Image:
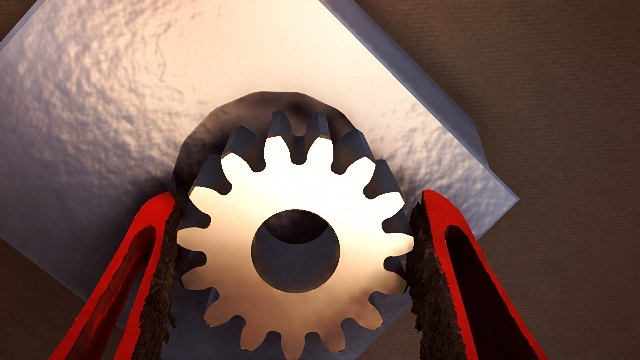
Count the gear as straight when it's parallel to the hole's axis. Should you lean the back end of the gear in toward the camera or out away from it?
away

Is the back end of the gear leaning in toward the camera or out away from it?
toward

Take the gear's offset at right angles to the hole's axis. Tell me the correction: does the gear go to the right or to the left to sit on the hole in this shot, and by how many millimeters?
To the left, 3 millimeters

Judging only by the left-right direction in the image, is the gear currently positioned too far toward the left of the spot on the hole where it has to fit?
No

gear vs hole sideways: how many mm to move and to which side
3 mm, left

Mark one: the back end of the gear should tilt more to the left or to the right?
right

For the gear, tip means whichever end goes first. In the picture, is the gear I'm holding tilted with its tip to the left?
No

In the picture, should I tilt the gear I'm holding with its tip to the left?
Yes

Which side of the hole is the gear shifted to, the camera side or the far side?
The far side, 3 mm.
